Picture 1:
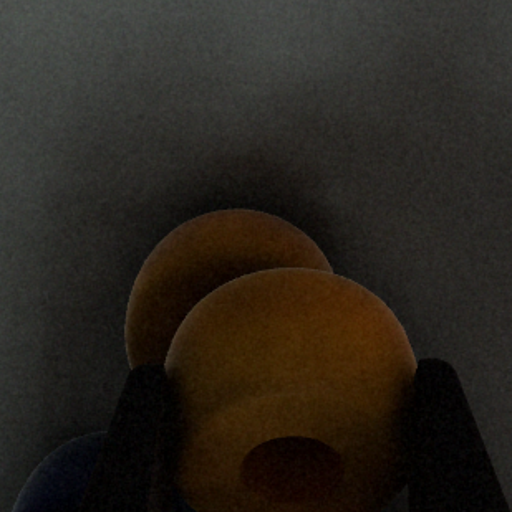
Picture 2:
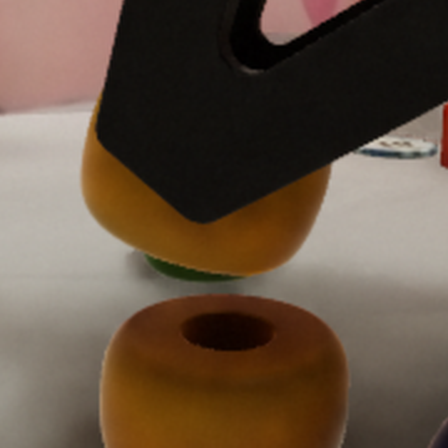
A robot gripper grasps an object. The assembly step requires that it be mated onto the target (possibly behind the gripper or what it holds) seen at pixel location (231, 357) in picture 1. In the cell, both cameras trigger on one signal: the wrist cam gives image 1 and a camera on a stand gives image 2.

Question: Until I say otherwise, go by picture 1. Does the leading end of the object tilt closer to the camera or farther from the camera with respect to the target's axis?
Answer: closer
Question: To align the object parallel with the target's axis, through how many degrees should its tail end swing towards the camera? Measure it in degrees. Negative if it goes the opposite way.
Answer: 14.7
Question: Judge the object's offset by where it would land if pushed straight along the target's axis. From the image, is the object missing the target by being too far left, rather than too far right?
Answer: No
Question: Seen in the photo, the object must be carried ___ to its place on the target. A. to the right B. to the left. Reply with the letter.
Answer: B
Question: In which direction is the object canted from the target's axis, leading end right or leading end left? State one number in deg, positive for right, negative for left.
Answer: -2.4
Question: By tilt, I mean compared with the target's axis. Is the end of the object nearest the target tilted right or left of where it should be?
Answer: left
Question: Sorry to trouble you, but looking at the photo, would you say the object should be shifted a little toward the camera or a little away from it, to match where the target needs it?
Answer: away
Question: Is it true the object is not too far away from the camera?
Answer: Yes
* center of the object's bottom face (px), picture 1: [290, 343]
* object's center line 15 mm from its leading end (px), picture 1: [291, 445]
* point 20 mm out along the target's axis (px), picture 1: [219, 452]
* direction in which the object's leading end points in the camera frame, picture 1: [-0.05, -0.56, 0.82]
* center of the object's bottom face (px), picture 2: [185, 233]
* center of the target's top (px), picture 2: [227, 329]
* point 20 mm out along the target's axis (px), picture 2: [234, 153]
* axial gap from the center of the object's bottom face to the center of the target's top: 8.6 mm
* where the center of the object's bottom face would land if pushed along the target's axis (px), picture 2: [183, 299]
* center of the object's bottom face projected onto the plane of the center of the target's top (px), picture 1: [291, 308]
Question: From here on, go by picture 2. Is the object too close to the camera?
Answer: No.
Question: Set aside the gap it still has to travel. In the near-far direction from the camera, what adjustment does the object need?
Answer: Move it nearer the camera.
